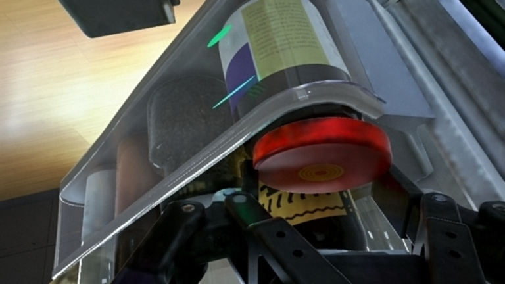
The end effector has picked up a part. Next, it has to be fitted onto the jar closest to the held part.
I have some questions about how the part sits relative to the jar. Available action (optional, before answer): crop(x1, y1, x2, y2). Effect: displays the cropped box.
crop(210, 0, 440, 230)
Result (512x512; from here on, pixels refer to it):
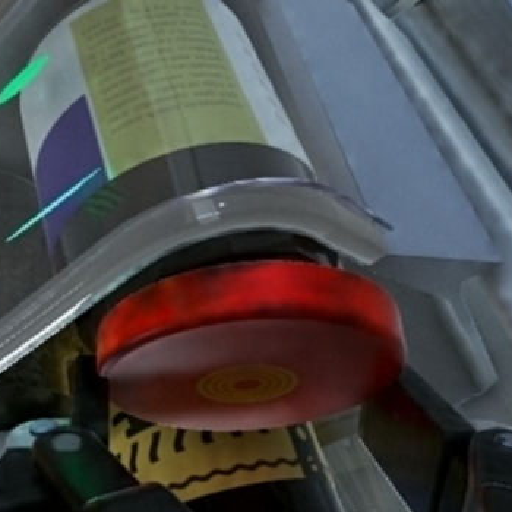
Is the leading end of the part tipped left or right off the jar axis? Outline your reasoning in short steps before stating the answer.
Leading end at [242, 338]
10 mm back along its center line: [246, 380]
If it were straight, that would be at [256, 378]
The difference has a component of 10.4 px left
At about 4.79 px/mm, that's 10.4 / 4.79 = 2.2 mm
Its rear end leans asin(2.2 / 10) = 13° that way, so its leading end points right
Answer: right
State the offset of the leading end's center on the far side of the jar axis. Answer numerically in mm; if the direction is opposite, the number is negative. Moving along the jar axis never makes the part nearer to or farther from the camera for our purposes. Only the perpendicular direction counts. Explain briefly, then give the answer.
Leading end at [242, 338], jar at [215, 327]
Gap along the axis ≈ 7.6 mm
Pushed straight on, it lands at [231, 309]
Its miss has a component of 12.3 px closer to the camera
Scale that way ≈ 1.99 px/mm
Offset = 12.3 / 1.99 = 6.2 mm
Answer: -6.2
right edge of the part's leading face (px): [398, 317]
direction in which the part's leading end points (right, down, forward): [0.01, -0.88, 0.47]
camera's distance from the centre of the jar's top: 16.5 cm
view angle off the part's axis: 65°
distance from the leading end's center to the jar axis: 7.8 mm
